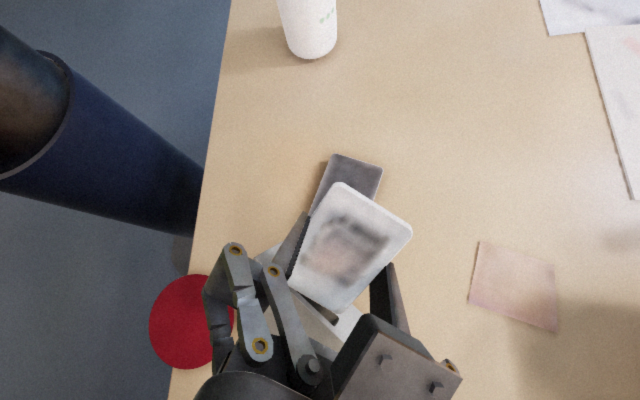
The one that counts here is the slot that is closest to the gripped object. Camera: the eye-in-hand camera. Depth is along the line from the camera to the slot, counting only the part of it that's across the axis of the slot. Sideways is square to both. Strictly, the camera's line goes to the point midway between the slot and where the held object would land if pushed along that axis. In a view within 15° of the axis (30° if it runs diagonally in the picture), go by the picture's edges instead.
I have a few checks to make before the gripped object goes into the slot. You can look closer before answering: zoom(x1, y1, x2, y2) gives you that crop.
zoom(150, 130, 410, 390)
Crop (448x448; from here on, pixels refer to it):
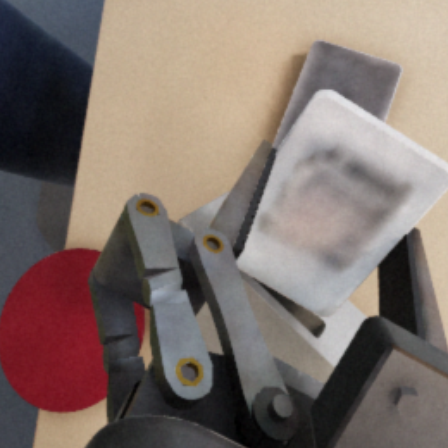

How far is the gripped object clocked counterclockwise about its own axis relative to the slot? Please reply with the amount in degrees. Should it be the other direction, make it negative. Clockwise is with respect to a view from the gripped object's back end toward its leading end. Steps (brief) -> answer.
Across its leading end, its midline runs from [216, 249] to [324, 313]
Matched to the slot, that would run from [225, 238] to [318, 328]
So it's rolled about 19° counterclockwise
Answer: 19

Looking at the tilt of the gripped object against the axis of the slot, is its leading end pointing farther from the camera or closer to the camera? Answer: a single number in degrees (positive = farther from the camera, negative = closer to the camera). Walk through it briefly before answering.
If it were straight, the gripped object would be seen about 49° from end-on
It's seen about 49° from end-on
Its back end leans 49 - 49 = 0°
Answer: 0

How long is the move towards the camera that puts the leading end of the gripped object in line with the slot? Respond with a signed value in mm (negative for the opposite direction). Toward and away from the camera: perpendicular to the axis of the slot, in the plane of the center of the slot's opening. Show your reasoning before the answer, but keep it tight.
Leading end at [270, 281], slot at [270, 283]
Gap along the axis ≈ 9.2 mm
Pushed straight in, it lands at [261, 294]
Its miss has a component of 14.3 px closer to the camera
Scale that way ≈ 1.49 px/mm
Offset = 14.3 / 1.49 = 9.6 mm
Answer: -9.6

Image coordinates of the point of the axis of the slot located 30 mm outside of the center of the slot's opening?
[301, 242]

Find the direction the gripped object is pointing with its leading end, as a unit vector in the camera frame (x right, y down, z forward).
[-0.51, 0.76, 0.41]

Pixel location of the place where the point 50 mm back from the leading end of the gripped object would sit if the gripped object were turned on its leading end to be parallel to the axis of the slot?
[327, 205]
